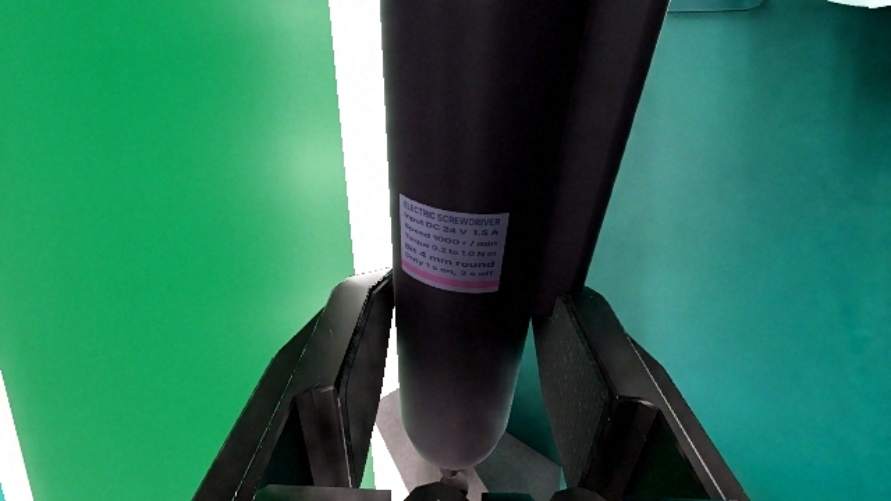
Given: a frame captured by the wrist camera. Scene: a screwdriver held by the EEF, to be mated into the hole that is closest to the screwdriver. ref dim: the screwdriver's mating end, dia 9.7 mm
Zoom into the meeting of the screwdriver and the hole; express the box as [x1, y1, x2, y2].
[380, 361, 520, 501]
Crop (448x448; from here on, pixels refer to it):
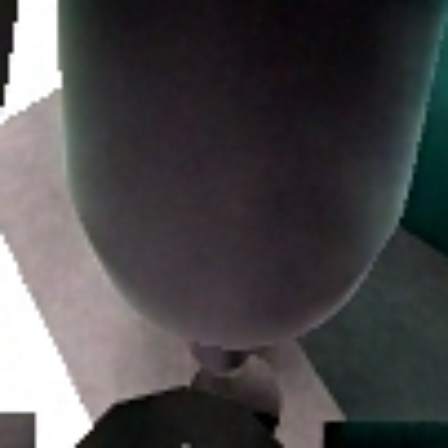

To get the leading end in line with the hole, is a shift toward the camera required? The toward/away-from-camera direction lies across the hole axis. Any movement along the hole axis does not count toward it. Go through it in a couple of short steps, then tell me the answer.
Leading end at (221, 334), hole at (234, 402)
Gap along the axis ≈ 1.3 mm
Pushed straight in, it lands at (222, 339)
Its miss has a component of 62.2 px away from the camera
Scale that way ≈ 9.33 px/mm
Offset = 62.2 / 9.33 = 6.7 mm
Answer: Yes

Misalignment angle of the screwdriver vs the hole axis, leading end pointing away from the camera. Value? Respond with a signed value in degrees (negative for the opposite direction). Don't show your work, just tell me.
-1

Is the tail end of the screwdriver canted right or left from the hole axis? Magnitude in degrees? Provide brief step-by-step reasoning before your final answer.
Leading end at (221, 334)
50 mm back along its center line: (244, 54)
If it were straight, that would be at (146, 95)
The difference has a component of 107.0 px right
At about 11.07 px/mm, that's 107.0 / 11.07 = 9.7 mm
Its tail end leans asin(9.7 / 50) = 11° that way, so its leading end points left
Answer: Right, 11°
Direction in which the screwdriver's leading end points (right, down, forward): [-0.04, 0.83, 0.56]
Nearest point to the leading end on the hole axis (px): (232, 397)
